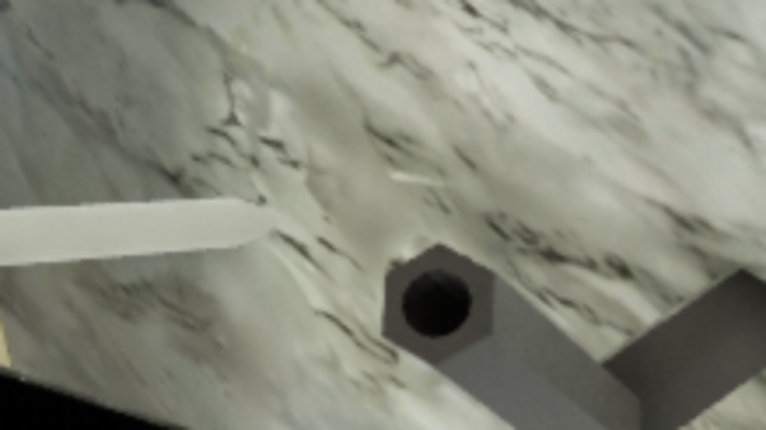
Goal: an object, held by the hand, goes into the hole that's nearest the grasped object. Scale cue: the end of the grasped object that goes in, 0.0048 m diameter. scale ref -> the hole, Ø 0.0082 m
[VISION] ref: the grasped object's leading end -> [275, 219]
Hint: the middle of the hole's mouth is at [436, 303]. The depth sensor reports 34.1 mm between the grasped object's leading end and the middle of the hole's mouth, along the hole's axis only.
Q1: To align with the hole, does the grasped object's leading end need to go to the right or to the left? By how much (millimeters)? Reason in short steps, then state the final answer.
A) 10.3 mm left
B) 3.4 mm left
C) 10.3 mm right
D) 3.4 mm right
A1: Leading end at [275, 219], hole at [436, 303]
Gap along the axis ≈ 34.1 mm
Pushed straight in, it lands at [411, 324]
Its miss has a component of 28.9 px to the left
Scale that way ≈ 8.52 px/mm
Offset = 28.9 / 8.52 = 3.4 mm
So: D
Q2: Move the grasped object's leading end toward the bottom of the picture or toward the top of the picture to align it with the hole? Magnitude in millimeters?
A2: Up, 1.7 mm
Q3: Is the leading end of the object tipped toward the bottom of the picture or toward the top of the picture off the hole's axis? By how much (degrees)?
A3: Up, 21 degrees
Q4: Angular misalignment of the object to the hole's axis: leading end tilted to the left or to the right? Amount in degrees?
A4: Right, 9 degrees
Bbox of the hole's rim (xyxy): [402, 269, 470, 337]
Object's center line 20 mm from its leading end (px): [167, 226]
